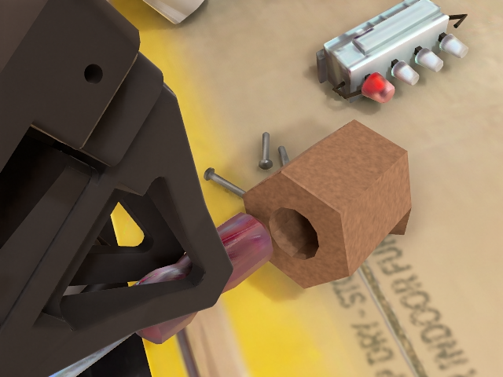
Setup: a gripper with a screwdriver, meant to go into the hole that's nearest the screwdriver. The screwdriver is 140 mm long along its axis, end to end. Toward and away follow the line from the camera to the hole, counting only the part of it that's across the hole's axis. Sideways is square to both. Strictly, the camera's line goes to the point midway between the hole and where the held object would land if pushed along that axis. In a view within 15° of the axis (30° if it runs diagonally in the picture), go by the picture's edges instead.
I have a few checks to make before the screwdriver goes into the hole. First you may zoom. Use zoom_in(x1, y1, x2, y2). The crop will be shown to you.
zoom_in(160, 120, 340, 300)
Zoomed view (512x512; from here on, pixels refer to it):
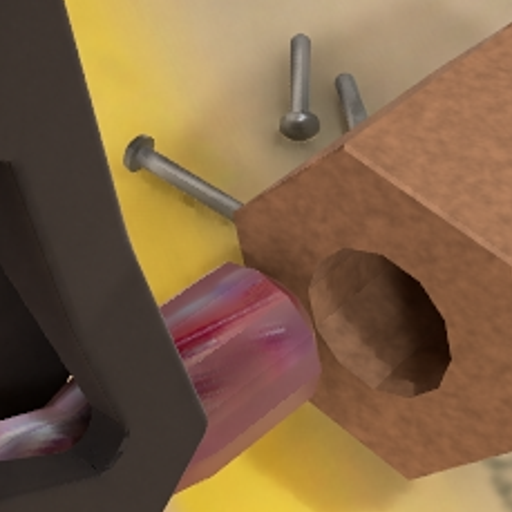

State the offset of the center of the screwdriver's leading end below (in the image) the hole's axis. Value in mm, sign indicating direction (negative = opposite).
-8.5

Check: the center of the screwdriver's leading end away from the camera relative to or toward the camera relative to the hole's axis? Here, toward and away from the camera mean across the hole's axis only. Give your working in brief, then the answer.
Leading end at x=281, y=317, hole at x=377, y=324
Gap along the axis ≈ 2.8 mm
Pushed straight in, it lands at x=294, y=307
Its miss has a component of 52.5 px away from the camera
Scale that way ≈ 4.98 px/mm
Offset = 52.5 / 4.98 = 10.5 mm
Answer: Away

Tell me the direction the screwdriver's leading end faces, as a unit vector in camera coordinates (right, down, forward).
[0.69, -0.45, 0.56]
